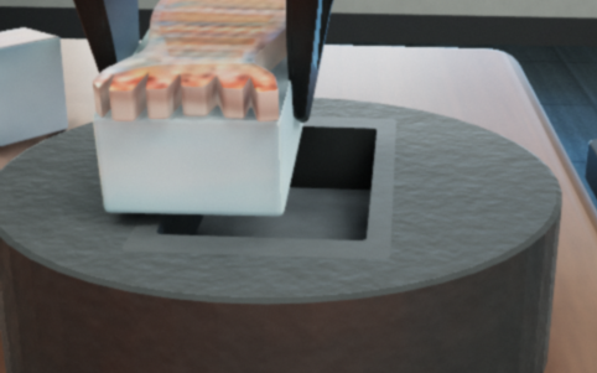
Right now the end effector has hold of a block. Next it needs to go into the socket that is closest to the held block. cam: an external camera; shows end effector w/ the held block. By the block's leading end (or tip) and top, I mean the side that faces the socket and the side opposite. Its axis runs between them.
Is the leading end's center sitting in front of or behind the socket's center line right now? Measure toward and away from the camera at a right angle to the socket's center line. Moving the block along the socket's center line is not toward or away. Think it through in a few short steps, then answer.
Leading end at (219, 147), socket at (280, 174)
Gap along the axis ≈ 5.6 mm
Pushed straight in, it lands at (219, 170)
Its miss has a component of 5.2 px away from the viewer
Scale that way ≈ 1.5 px/mm
Offset = 5.2 / 1.5 = 3.5 mm
Answer: behind
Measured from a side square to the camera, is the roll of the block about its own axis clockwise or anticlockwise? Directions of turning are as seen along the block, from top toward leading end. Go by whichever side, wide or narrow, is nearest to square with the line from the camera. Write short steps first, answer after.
Across its leading end, its midline runs from (139, 145) to (298, 148)
Square to the camera, that would run from (137, 151) to (298, 142)
So it's rolled about 10° clockwise
Answer: clockwise
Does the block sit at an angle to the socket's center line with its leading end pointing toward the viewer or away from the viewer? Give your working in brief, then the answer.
Leading end at (219, 147)
20 mm back along its center line: (213, 64)
If it were straight, that would be at (216, 61)
The difference has a component of 2.4 px toward the viewer
At about 1.15 px/mm, that's 2.4 / 1.15 = 2.1 mm
Its top leans asin(2.1 / 20) = 6° that way, so its leading end points away from the viewer
Answer: away
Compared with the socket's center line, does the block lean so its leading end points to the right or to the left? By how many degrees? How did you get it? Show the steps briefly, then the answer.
Leading end at (219, 147)
20 mm back along its center line: (213, 64)
If it were straight, that would be at (216, 61)
The difference has a component of 2.1 px to the left
At about 4.58 px/mm, that's 2.1 / 4.58 = 0.5 mm
Its top leans asin(0.5 / 20) = 1° that way, so its leading end points to the right
Answer: right, 1°
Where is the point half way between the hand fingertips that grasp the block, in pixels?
(218, 117)
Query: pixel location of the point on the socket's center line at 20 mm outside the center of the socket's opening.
(279, 90)
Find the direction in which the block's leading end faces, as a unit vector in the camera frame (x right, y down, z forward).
[-0.02, 0.88, 0.48]
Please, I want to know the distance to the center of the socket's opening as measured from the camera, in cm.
25.4 cm
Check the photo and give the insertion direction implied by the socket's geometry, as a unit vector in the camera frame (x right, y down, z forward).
[-0.03, 0.92, 0.39]
